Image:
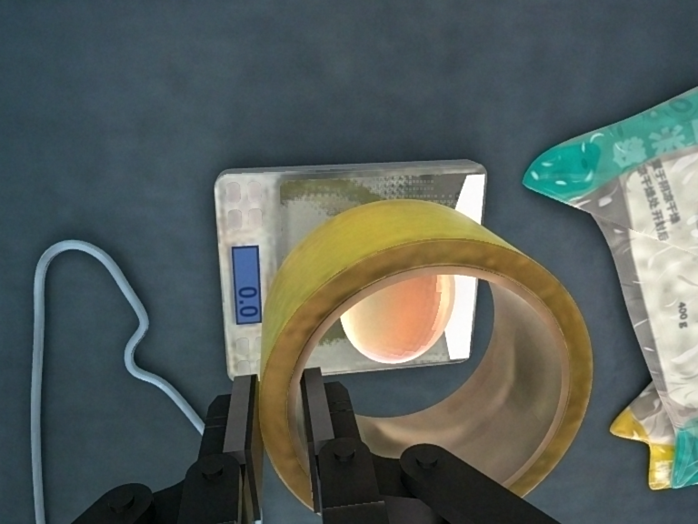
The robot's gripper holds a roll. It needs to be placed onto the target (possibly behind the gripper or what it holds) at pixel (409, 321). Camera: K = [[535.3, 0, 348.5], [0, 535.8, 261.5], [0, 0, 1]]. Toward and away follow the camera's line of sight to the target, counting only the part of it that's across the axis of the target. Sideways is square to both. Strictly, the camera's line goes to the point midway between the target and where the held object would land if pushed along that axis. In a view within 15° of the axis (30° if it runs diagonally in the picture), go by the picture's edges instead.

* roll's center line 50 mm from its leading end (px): (430, 399)
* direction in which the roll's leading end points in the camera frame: [-0.14, -0.31, 0.94]
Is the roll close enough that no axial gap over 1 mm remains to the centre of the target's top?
no
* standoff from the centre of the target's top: 3.7 mm
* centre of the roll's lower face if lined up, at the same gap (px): (411, 325)
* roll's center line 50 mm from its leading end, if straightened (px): (431, 399)
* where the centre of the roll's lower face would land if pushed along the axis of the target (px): (392, 323)
